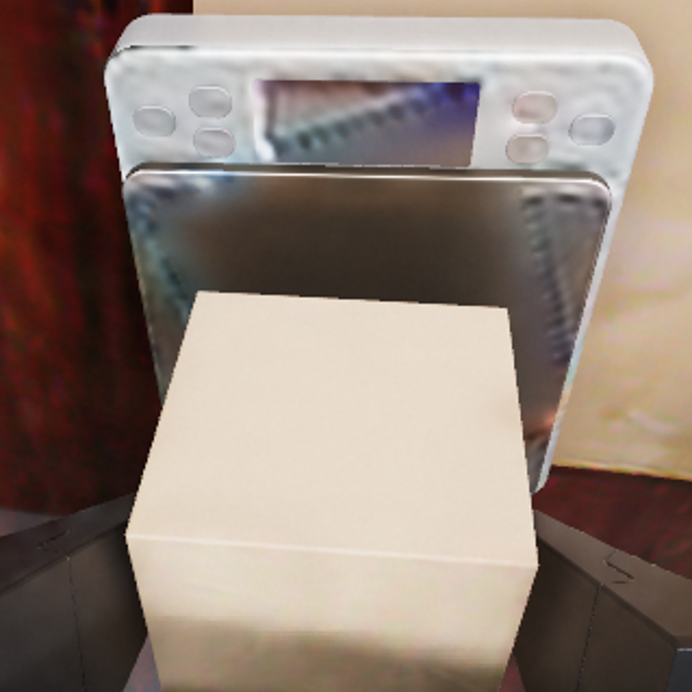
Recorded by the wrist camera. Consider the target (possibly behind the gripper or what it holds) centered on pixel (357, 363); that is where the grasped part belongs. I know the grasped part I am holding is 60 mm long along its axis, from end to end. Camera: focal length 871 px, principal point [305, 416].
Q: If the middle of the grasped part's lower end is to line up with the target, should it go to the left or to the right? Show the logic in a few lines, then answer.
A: Leading end at [345, 409], target at [357, 363]
Gap along the axis ≈ 23.6 mm
Pushed straight on, it lands at [349, 339]
Its miss has a component of 8.8 px to the left
Scale that way ≈ 4.23 px/mm
Offset = 8.8 / 4.23 = 2.1 mm
So: right
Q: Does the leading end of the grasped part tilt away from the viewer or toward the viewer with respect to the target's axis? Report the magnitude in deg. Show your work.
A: Leading end at [345, 409]
50 mm back along its center line: [329, 609]
If it were straight, that would be at [334, 610]
The difference has a component of 1.1 px toward the viewer
At about 3.17 px/mm, that's 1.1 / 3.17 = 0.3 mm
Its rear end leans asin(0.3 / 50) = 0° that way
So: 0 degrees
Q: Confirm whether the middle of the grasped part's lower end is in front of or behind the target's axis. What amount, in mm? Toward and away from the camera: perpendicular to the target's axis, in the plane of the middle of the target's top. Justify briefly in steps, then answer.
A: Leading end at [345, 409], target at [357, 363]
Gap along the axis ≈ 23.6 mm
Pushed straight on, it lands at [349, 339]
Its miss has a component of 23.3 px toward the viewer
Scale that way ≈ 3.22 px/mm
Offset = 23.3 / 3.22 = 7.2 mm
So: in front, 7.2 mm
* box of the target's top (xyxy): [114, 168, 621, 505]
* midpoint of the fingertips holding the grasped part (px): [347, 508]
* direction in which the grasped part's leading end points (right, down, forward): [0.09, -0.70, 0.71]
